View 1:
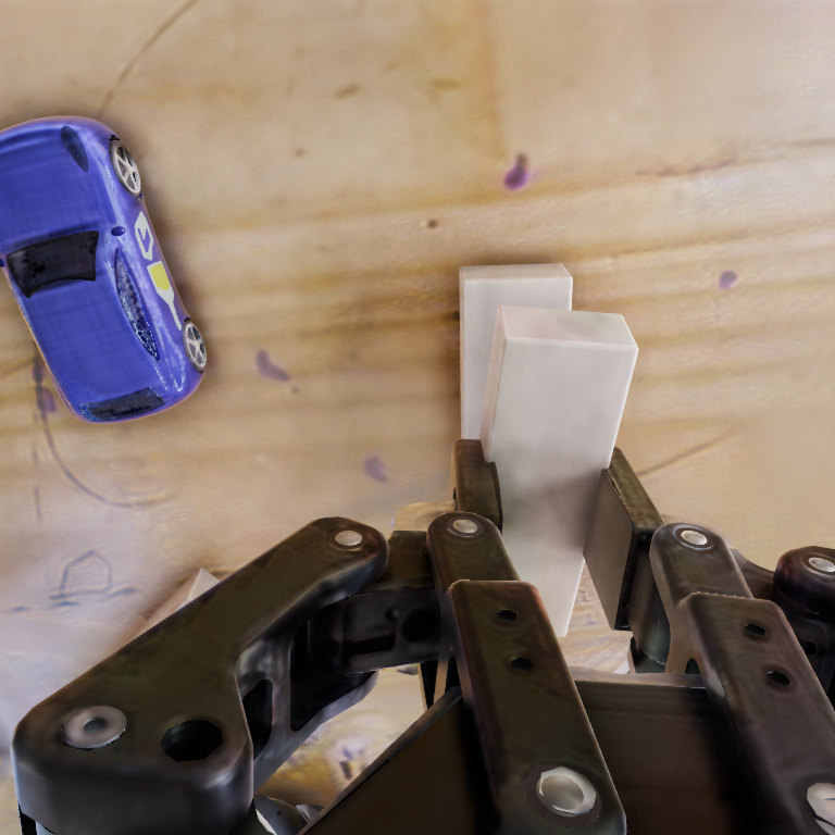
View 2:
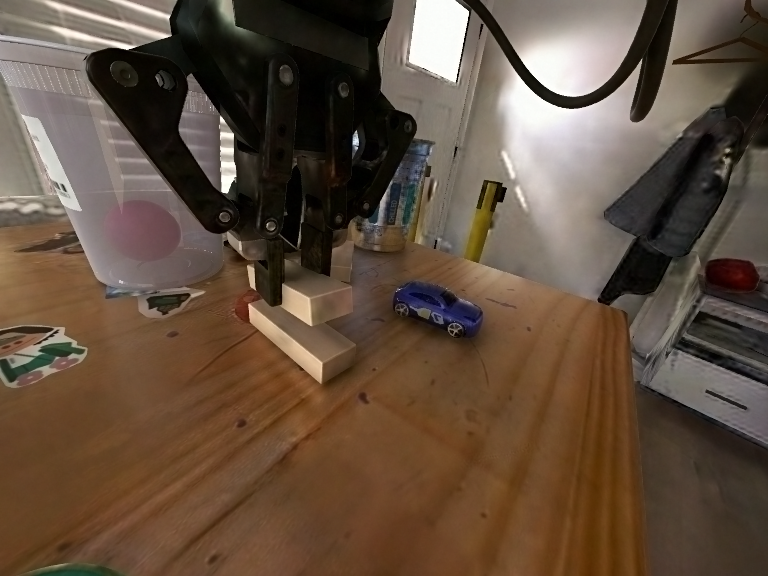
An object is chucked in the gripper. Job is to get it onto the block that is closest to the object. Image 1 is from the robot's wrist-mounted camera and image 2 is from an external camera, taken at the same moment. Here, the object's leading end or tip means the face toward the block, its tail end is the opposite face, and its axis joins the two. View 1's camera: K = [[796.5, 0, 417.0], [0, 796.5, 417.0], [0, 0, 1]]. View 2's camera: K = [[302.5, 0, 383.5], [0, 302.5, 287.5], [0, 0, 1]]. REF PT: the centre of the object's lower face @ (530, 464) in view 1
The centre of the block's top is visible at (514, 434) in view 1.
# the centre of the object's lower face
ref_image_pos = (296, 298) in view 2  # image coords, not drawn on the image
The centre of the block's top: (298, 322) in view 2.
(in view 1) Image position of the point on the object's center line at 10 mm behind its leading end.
(536, 493)
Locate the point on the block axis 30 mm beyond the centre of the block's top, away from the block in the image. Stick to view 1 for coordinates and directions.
(530, 494)
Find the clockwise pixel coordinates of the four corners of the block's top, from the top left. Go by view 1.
(460, 280), (575, 276), (561, 566), (462, 569)
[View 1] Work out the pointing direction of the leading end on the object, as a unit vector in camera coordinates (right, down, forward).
[0.01, -0.54, 0.84]
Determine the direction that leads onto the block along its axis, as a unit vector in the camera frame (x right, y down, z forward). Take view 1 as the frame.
[0.01, -0.39, 0.92]
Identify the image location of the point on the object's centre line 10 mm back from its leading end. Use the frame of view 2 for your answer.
(294, 282)
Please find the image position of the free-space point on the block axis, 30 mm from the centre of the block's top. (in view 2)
(298, 277)
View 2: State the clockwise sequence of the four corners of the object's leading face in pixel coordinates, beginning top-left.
(249, 287), (286, 279), (353, 312), (311, 327)
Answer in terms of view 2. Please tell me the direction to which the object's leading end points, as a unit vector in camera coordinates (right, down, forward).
[0.00, 0.94, 0.34]
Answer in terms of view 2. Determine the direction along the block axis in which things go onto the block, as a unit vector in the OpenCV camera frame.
[-0.12, 0.89, 0.44]
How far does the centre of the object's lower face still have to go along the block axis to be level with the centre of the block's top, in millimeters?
16.9 mm
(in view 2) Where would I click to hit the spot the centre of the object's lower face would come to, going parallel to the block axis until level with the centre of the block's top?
(296, 323)
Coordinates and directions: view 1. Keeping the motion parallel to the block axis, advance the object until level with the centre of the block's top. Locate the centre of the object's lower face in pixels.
(522, 433)
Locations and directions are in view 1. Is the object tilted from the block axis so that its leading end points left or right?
Right
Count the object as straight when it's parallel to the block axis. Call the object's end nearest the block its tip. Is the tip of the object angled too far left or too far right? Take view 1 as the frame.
Too far right
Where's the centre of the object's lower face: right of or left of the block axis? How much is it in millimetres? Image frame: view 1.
Right, 1.7 mm
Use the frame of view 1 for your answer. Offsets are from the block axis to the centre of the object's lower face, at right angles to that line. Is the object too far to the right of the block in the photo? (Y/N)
Y
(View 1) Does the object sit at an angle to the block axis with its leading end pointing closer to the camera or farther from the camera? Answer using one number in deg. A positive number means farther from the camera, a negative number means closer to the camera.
-9
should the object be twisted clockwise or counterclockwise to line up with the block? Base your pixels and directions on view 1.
counterclockwise
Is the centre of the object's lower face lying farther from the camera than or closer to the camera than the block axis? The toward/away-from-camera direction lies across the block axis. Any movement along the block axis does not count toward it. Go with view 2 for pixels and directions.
Closer
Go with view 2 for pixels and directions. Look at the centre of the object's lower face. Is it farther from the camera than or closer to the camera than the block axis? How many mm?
Closer, 1.1 mm
